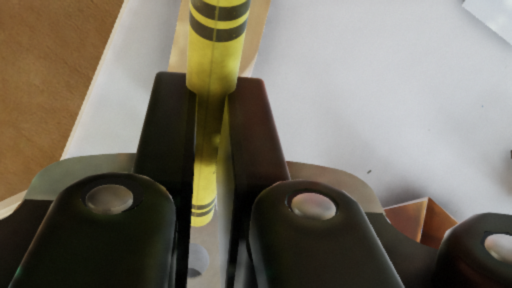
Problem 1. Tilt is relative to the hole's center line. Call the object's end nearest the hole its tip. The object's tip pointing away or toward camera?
away
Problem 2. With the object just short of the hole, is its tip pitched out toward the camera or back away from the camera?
Back away from the camera
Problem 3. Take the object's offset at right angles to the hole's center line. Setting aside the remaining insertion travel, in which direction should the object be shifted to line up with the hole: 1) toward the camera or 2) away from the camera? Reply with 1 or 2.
1
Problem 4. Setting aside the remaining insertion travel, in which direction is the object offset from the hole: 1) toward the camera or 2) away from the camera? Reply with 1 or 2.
2
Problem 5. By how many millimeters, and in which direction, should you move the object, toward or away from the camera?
2.1 mm toward the camera
